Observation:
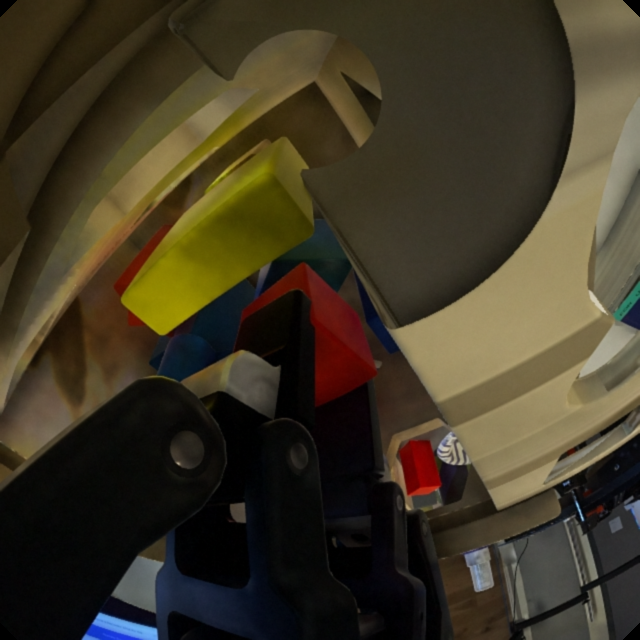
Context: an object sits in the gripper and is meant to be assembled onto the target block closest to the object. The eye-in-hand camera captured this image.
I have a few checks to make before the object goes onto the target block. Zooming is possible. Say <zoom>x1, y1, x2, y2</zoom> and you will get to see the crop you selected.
<zoom>200, 170, 390, 360</zoom>
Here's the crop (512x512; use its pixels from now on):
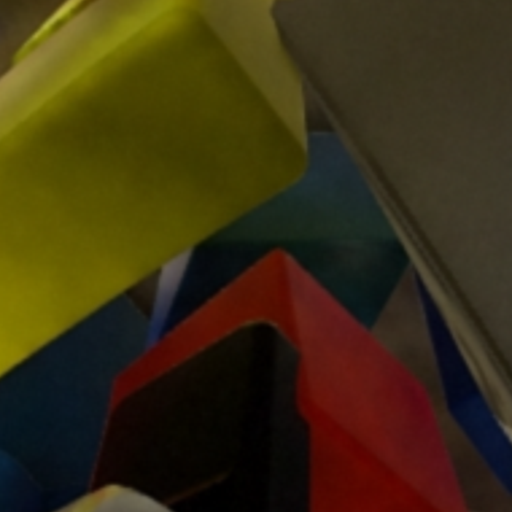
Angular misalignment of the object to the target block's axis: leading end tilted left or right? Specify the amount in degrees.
right, 1°
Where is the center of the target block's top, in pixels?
(269, 326)
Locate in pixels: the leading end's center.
(269, 382)
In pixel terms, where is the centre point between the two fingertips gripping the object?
(302, 470)
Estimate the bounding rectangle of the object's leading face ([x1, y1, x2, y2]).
[109, 241, 428, 491]
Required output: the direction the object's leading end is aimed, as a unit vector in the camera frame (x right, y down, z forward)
[-0.04, -0.66, 0.75]
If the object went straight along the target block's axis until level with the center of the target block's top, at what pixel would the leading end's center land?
(269, 324)
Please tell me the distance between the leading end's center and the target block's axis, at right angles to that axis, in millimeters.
0 mm
